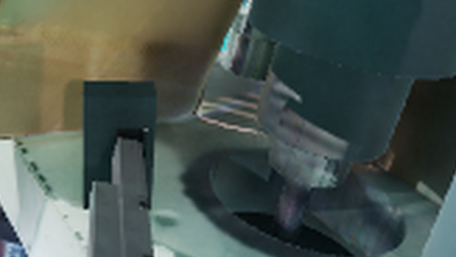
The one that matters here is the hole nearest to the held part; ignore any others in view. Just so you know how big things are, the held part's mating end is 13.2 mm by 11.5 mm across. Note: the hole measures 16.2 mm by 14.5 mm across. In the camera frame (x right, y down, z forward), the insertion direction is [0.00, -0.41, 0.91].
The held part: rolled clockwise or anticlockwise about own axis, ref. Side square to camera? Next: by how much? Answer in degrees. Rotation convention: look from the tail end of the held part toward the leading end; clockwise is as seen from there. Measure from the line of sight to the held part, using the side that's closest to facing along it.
Unclear from this view: somewhere between 29 degrees clockwise and 1 degree clockwise. A closer look or another angle would help.
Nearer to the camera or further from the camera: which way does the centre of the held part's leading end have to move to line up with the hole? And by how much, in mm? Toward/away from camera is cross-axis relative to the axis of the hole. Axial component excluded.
2.8 mm further
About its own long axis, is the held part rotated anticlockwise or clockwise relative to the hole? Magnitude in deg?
Unclear from this view: somewhere between 24 degrees clockwise and 4 degrees anticlockwise. A closer look or another angle would help.
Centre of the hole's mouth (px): [131, 143]
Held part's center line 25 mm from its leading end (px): [128, 178]
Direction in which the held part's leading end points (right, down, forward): [0.01, -0.42, 0.91]
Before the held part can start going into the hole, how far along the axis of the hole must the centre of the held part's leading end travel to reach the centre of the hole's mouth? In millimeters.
Can't tell exactly from this far: probably 0 to 29 mm. A closer look would settle it.
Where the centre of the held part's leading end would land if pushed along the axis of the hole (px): [125, 139]
